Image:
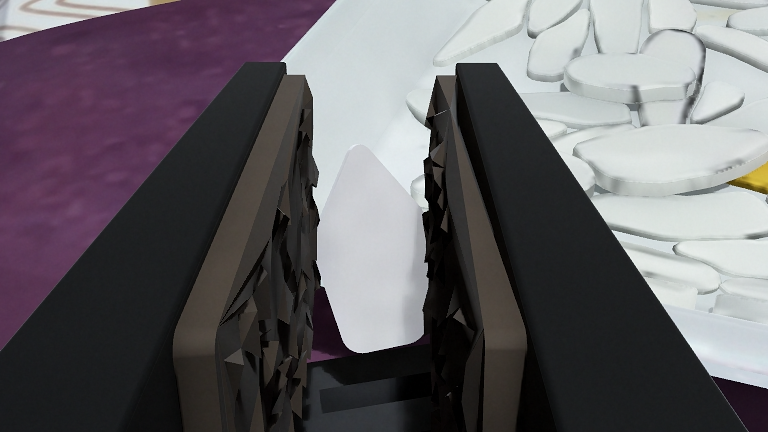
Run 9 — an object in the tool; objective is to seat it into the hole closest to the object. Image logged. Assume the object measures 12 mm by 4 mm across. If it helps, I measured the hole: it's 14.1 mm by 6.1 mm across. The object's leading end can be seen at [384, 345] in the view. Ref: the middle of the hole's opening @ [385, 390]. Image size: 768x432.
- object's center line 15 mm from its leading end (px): [367, 204]
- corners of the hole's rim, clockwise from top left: [319, 389], [445, 369], [456, 391], [321, 413]
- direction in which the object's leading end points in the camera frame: [0.12, 0.99, 0.10]
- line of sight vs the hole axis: 66 degrees
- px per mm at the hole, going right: 9.4
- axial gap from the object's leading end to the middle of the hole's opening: 5.0 mm
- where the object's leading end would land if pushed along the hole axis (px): [389, 388]
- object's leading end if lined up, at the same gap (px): [380, 347]

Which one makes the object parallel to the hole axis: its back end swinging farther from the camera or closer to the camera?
closer

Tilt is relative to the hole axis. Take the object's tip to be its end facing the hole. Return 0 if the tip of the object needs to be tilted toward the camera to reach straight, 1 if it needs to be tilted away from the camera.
1

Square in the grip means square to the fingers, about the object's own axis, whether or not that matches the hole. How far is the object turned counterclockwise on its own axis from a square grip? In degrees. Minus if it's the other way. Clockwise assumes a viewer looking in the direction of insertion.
+8

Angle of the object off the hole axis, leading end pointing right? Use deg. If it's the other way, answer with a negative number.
0

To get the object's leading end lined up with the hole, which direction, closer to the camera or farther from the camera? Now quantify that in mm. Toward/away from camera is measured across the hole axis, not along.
0.5 mm closer

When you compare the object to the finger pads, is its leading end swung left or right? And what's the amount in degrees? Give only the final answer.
7 degrees right
